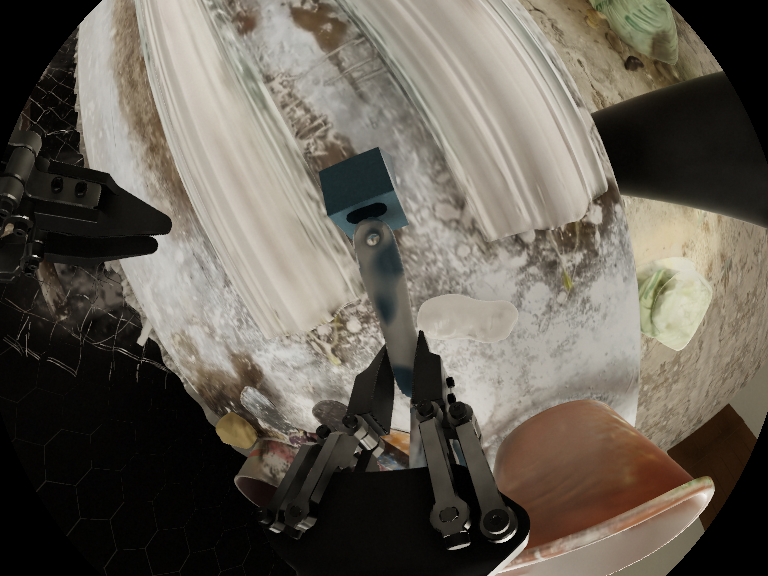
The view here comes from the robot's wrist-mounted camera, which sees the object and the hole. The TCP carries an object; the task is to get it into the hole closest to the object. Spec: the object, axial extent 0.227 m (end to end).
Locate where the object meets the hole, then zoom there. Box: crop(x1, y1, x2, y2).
crop(260, 170, 480, 390)
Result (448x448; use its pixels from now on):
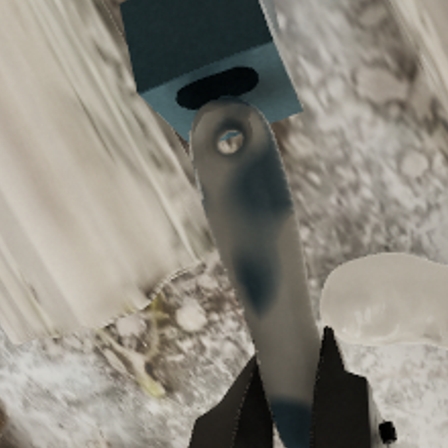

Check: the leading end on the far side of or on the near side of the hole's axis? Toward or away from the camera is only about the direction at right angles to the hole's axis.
Far side

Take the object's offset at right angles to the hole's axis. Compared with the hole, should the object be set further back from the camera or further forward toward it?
Further forward

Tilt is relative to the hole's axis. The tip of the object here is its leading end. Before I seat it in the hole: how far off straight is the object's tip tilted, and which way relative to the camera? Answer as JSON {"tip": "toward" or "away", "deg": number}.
{"tip": "toward", "deg": 4}

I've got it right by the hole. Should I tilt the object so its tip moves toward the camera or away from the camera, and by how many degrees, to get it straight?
Tip away from the camera, 4°
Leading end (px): (218, 101)
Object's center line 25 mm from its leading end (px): (241, 176)
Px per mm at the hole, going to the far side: 1.7
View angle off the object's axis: 65°
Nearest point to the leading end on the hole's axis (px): (219, 97)
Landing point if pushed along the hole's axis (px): (216, 92)
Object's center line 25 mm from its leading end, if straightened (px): (239, 174)
